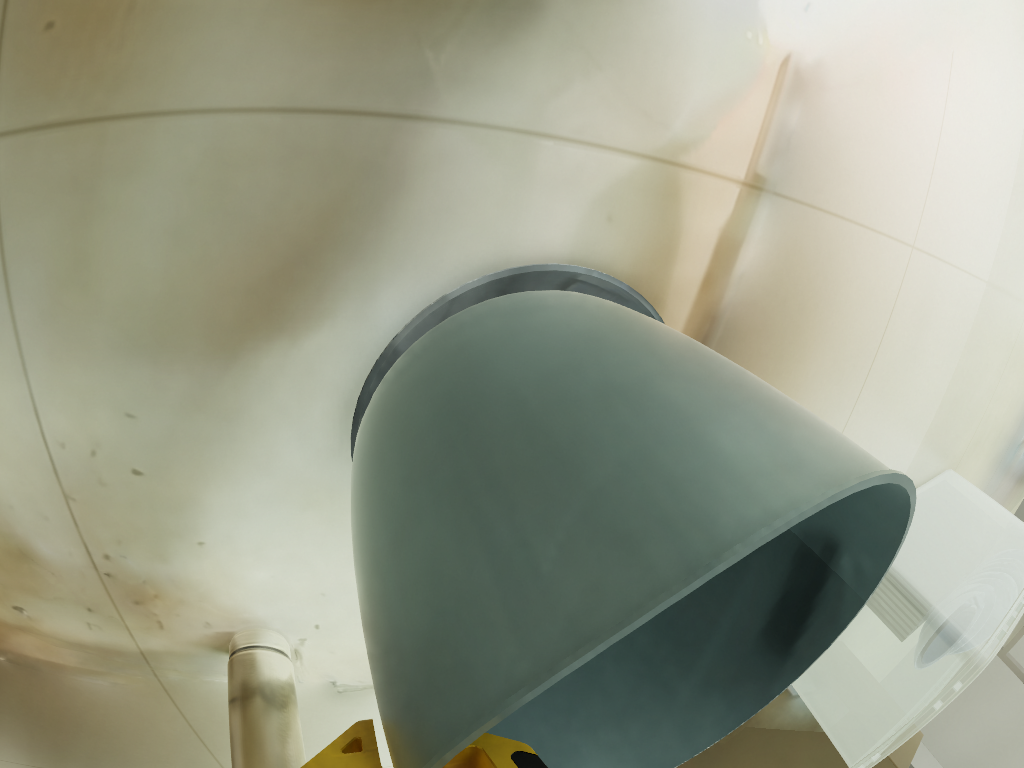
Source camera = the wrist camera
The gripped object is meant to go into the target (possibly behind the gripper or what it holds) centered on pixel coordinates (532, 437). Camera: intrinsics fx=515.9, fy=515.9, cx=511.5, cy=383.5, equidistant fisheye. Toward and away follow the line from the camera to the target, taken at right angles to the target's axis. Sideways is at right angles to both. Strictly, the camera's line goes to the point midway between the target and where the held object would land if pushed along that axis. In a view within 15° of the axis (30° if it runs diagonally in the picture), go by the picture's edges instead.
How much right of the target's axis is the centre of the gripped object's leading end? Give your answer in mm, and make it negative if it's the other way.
-7.4

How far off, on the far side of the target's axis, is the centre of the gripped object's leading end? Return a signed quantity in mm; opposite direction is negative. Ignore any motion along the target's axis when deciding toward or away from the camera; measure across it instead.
-10.8

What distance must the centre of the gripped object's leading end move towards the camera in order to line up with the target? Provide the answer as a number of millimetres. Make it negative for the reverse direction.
-10.8

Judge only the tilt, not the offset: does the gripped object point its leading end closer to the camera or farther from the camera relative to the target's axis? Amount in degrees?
1° closer

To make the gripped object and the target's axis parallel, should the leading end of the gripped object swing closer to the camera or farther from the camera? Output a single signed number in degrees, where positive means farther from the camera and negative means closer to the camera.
1

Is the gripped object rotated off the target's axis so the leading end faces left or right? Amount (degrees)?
1° left

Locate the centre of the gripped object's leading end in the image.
x=520, y=445

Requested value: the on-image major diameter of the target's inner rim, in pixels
337

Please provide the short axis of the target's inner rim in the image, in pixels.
261

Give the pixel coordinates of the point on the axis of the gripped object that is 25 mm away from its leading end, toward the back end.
x=541, y=478

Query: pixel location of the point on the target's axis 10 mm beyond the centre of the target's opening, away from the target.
x=540, y=448

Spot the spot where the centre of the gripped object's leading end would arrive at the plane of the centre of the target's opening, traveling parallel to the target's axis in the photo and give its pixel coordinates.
x=511, y=431
